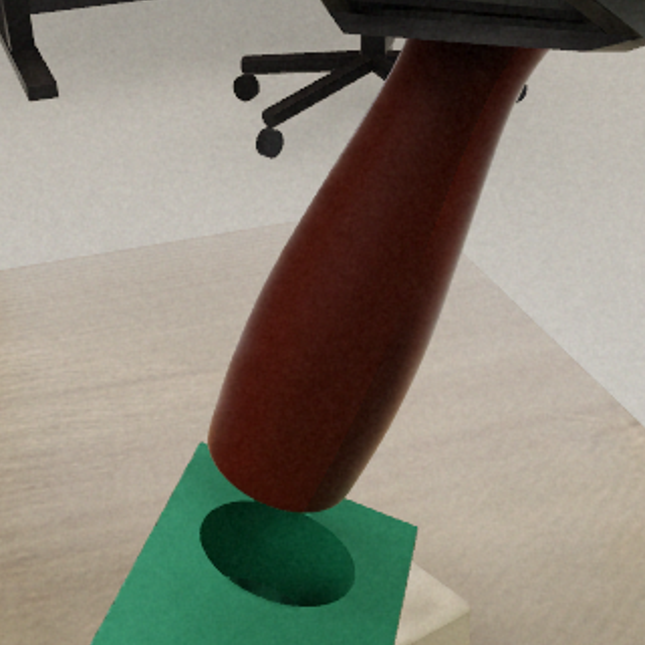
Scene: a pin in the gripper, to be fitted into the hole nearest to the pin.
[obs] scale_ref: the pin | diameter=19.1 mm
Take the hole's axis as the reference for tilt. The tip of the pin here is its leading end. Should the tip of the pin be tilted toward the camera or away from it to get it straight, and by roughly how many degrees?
Toward the camera, 6.1°
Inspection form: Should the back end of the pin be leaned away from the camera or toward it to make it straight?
The back end should be leaned 6.1° away from the camera.
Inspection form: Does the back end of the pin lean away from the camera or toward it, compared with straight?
The back end leans 6.1° toward the camera.
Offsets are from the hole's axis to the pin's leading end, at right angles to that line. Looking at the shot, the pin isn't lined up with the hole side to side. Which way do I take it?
Right
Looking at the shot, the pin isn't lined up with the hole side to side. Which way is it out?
Left
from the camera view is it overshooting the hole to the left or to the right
to the left
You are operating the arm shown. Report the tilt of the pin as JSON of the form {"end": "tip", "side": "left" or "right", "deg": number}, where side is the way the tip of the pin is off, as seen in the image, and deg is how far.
{"end": "tip", "side": "left", "deg": 3.5}
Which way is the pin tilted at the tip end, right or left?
Left
